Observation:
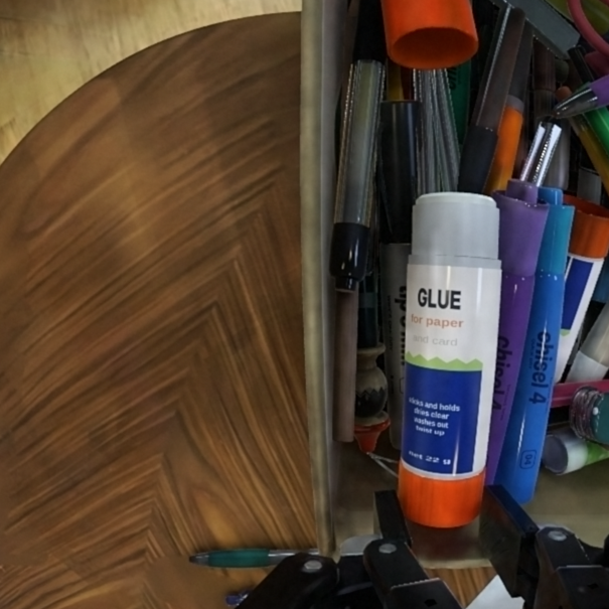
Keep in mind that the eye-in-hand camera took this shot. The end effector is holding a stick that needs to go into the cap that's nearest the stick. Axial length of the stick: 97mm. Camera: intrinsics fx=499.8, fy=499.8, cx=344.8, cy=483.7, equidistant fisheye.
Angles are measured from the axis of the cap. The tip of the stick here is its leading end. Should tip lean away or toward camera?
away
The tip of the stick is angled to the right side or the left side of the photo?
It is angled to the right side.
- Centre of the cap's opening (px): x=433, y=49
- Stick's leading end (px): x=455, y=197
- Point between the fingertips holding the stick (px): x=437, y=513
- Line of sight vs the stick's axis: 81 deg
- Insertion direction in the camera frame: [-0.08, -0.96, -0.26]
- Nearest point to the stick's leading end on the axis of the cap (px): x=455, y=198
